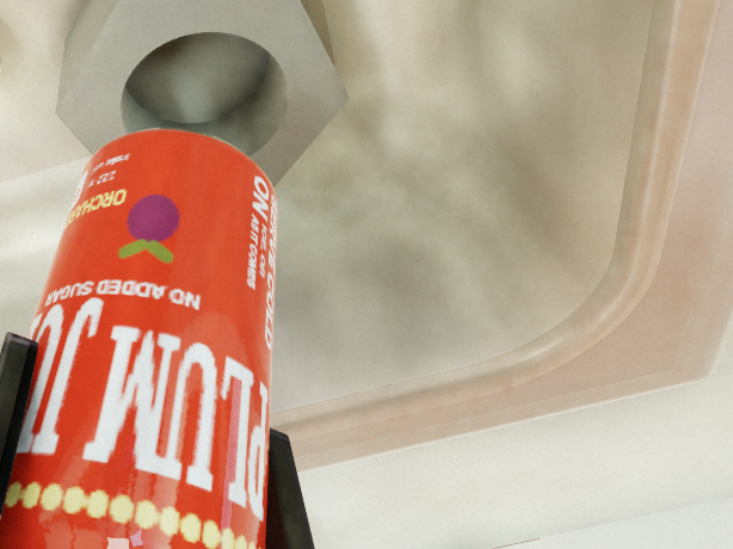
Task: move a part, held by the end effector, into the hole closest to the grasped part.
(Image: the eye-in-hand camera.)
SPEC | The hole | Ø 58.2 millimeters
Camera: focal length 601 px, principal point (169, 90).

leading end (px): (180, 182)
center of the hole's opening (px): (205, 106)
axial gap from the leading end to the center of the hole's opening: 35.1 mm
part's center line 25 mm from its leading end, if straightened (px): (189, 246)
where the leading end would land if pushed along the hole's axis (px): (171, 112)
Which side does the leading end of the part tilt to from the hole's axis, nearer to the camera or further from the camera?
nearer
